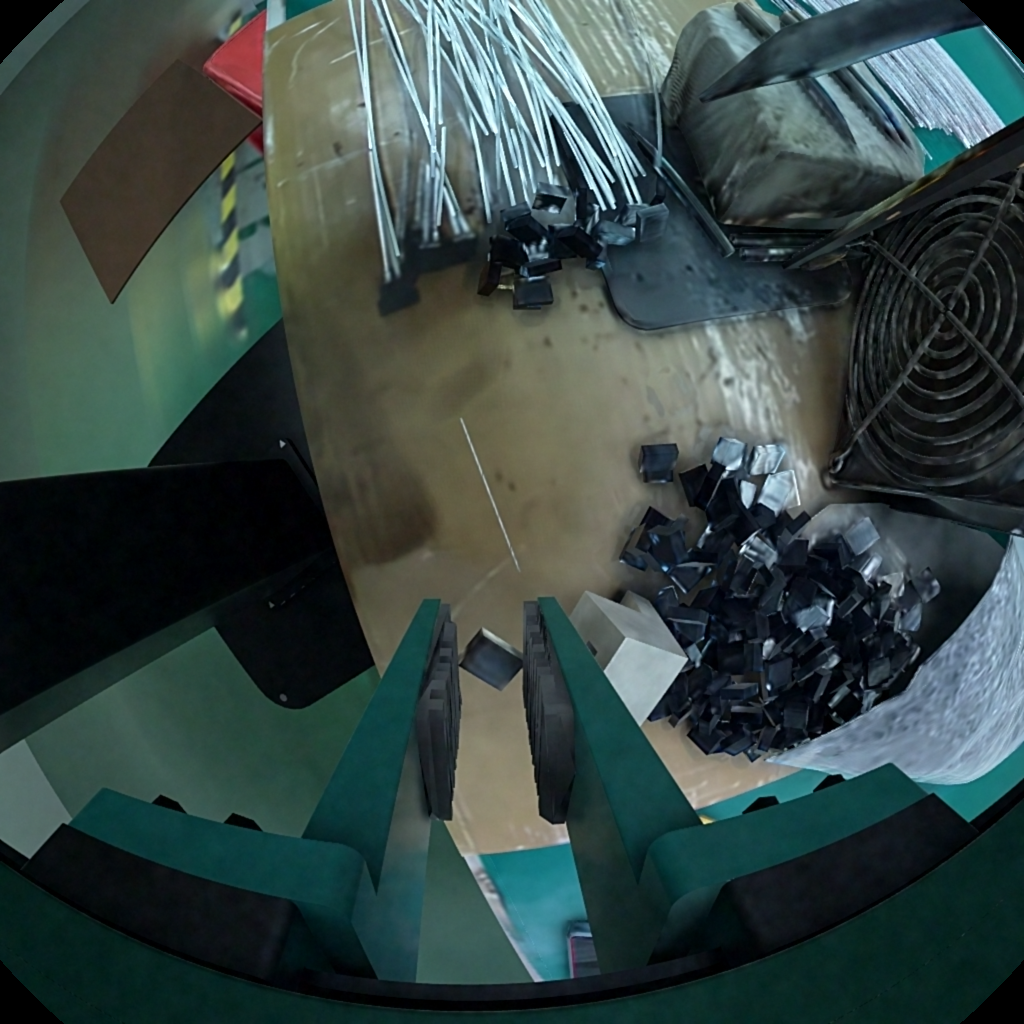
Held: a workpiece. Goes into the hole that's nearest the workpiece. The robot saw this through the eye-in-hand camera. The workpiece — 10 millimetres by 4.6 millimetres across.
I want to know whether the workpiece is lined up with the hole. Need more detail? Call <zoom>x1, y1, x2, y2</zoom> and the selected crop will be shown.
<zoom>450, 630, 640, 820</zoom>
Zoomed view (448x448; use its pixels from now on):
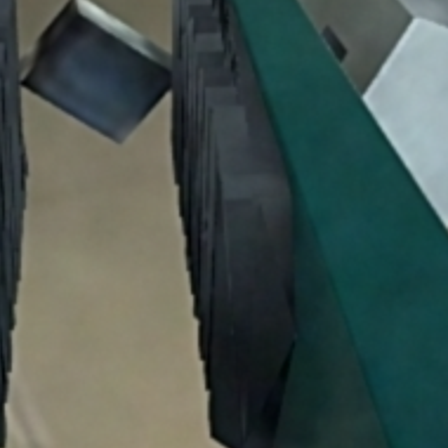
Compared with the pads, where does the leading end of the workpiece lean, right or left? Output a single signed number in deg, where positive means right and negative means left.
+51
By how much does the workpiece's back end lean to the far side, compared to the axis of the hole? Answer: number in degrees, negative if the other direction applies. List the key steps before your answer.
If it were straight, the workpiece would be seen about 62° from end-on
It's seen about 66° from end-on
Its back end leans 66 - 62 = 4° to the far side, so its leading end points to the near side
Answer: +4
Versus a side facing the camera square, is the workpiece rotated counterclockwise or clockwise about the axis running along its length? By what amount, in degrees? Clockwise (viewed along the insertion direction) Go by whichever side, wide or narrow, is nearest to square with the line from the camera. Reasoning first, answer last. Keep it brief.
Across its leading end, its midline runs from [118, 133] to [177, 66]
Square to the camera, that would run from [122, 140] to [172, 60]
So it's rolled about 21° clockwise
Answer: Clockwise, 21°
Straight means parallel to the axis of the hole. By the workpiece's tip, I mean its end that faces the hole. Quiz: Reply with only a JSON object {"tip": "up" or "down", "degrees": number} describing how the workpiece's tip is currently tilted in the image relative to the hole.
{"tip": "down", "degrees": 13}
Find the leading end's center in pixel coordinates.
[147, 100]
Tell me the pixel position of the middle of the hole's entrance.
[311, 78]
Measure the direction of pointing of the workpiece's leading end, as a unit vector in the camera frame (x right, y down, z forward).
[0.78, 0.59, 0.22]
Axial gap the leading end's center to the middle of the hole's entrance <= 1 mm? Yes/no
No
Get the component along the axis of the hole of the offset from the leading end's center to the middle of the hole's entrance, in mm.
18.9 mm
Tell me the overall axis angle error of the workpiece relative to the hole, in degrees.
14°
